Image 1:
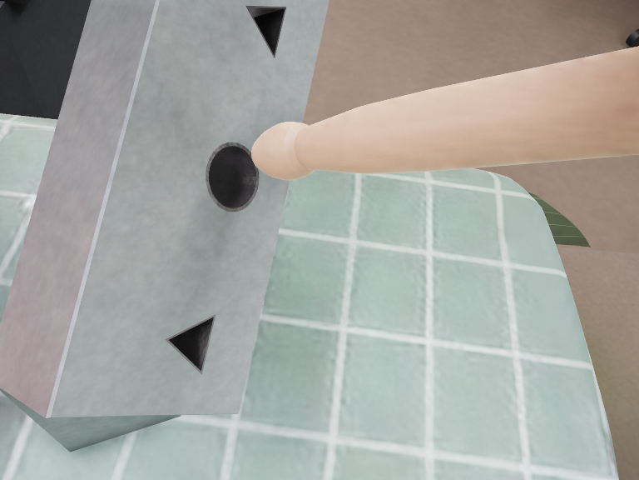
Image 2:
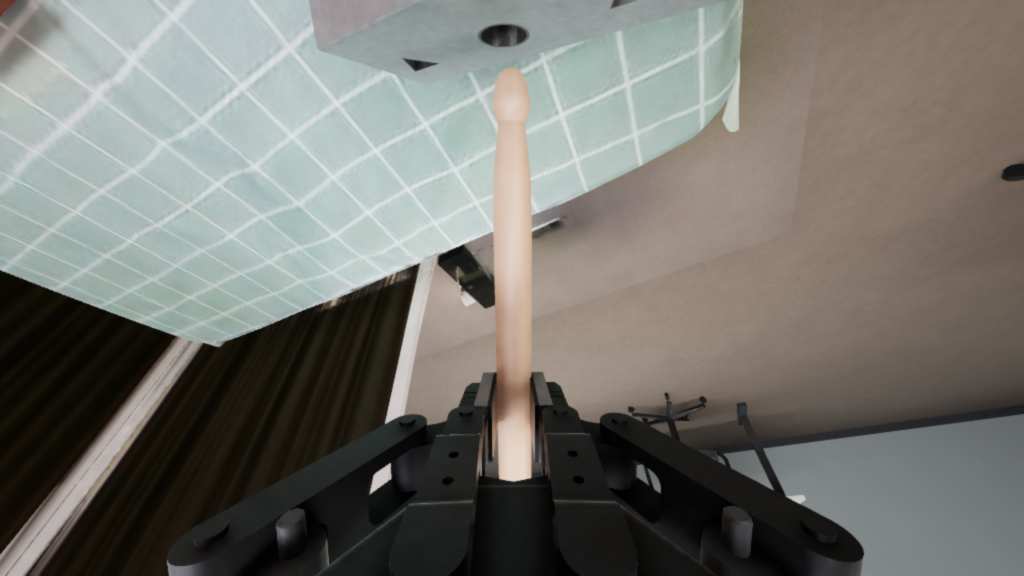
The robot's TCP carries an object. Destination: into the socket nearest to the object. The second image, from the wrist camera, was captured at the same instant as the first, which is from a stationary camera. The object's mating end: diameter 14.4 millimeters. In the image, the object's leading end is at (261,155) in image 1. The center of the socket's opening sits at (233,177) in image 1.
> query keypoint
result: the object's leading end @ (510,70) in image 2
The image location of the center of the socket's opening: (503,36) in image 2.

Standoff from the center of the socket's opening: 12.9 mm
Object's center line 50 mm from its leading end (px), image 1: (420,132)
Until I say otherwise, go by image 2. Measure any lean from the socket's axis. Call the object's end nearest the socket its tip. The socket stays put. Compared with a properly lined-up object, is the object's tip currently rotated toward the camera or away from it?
The tip is rotated 5° away from the camera.
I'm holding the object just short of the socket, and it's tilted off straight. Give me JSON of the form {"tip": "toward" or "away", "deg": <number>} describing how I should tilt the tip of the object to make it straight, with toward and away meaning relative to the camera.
{"tip": "toward", "deg": 5}
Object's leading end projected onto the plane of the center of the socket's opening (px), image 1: (229,156)
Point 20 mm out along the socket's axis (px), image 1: (284,177)
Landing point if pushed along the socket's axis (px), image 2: (510,29)
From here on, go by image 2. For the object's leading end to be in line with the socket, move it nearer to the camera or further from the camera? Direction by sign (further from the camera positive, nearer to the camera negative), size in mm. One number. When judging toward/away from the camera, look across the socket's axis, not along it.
5.4
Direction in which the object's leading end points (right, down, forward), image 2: [-0.01, -0.98, -0.21]
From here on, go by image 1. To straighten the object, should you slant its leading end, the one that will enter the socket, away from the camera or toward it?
toward
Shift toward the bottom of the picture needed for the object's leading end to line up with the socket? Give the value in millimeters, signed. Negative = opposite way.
5.8
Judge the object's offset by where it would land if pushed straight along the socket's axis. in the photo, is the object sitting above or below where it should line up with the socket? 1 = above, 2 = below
1
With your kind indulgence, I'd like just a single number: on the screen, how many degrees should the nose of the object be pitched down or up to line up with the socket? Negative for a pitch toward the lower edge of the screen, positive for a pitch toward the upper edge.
+4°
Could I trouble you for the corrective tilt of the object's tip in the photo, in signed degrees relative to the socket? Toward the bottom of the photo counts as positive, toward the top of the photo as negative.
-4°
